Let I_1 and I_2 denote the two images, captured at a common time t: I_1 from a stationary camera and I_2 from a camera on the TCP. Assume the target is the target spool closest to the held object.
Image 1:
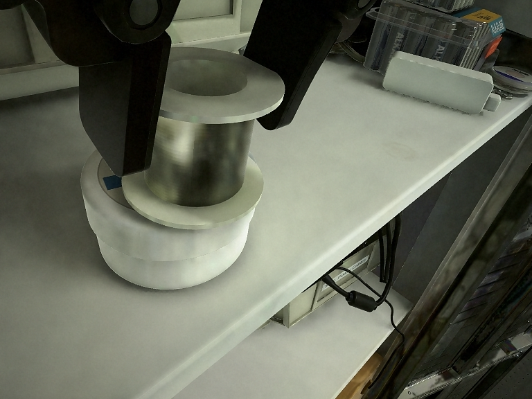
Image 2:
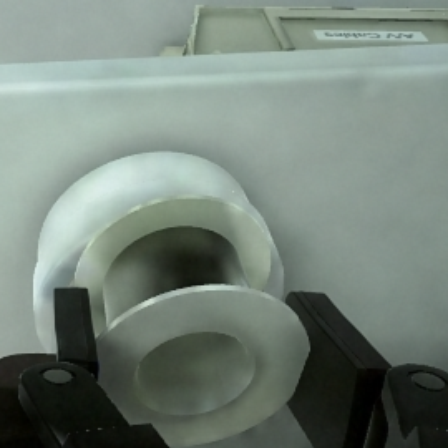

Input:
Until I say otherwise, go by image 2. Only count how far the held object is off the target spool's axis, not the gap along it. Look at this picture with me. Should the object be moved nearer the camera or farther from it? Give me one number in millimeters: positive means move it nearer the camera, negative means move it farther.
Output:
-12 mm

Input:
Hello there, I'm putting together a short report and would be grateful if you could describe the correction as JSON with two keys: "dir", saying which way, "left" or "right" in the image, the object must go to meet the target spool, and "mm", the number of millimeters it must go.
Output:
{"dir": "left", "mm": 5}
